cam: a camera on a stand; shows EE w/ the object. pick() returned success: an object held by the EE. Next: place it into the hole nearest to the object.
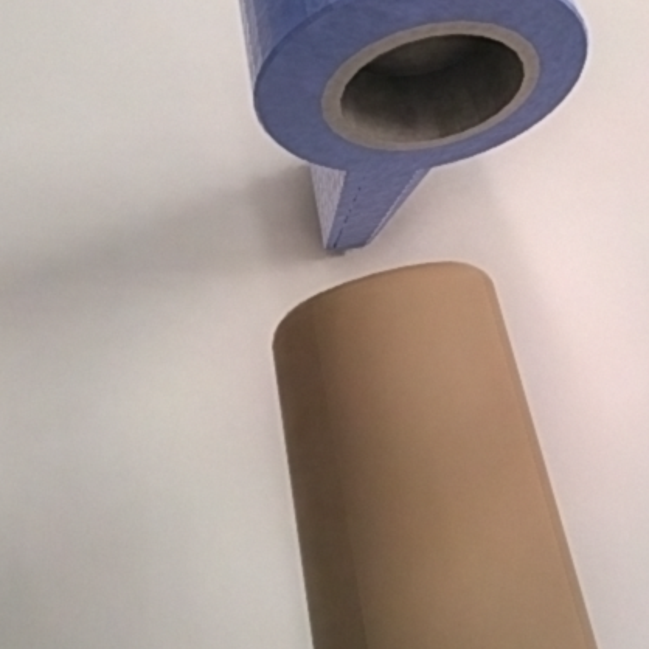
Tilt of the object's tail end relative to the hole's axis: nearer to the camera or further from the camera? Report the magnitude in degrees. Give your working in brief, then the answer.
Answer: If it were straight, the object would be seen about 74° from end-on
It's seen about 76° from end-on
Its tail end leans 76 - 74 = 2° further from the camera, so its leading end points nearer to the camera
=> Further, 2°
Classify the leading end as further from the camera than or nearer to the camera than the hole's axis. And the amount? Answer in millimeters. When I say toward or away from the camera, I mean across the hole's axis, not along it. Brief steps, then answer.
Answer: Leading end at (385, 294), hole at (436, 94)
Gap along the axis ≈ 27.0 mm
Pushed straight in, it lands at (345, 110)
Its miss has a component of 3.1 px nearer to the camera
Scale that way ≈ 3.82 px/mm
Offset = 3.1 / 3.82 = 0.8 mm
=> Nearer, 0.8 mm
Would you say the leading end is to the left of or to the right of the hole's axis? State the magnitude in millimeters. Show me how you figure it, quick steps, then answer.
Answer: Leading end at (385, 294), hole at (436, 94)
Gap along the axis ≈ 27.0 mm
Pushed straight in, it lands at (345, 110)
Its miss has a component of 92.2 px to the left
Scale that way ≈ 7.2 px/mm
Offset = 92.2 / 7.2 = 12.8 mm
=> Left, 12.8 mm
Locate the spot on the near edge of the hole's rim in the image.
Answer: (429, 36)
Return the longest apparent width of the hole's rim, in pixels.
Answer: 189 px
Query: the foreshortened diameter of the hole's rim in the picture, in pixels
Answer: 102 px
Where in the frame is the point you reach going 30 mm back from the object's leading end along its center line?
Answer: (445, 571)
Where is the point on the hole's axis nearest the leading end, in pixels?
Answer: (487, 266)
